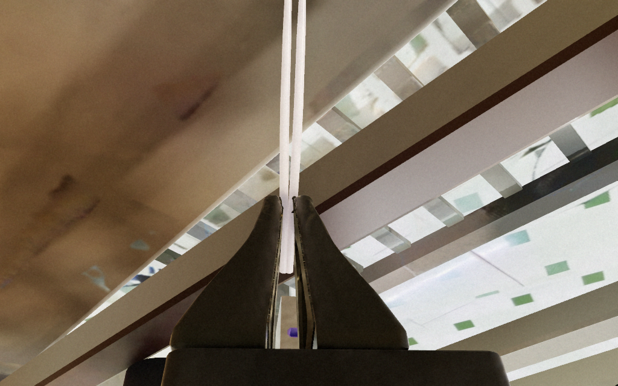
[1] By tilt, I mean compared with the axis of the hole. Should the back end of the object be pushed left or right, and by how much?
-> Right, 6.8°
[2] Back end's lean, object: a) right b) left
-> b
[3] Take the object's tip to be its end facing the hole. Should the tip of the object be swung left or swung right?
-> It should be swung left.
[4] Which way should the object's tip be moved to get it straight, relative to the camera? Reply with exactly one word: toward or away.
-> away
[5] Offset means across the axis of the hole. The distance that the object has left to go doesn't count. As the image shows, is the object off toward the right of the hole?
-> No
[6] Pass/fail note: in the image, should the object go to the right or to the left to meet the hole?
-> To the right
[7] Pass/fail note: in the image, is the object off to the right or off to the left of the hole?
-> Off to the left
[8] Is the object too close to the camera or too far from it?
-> Too close
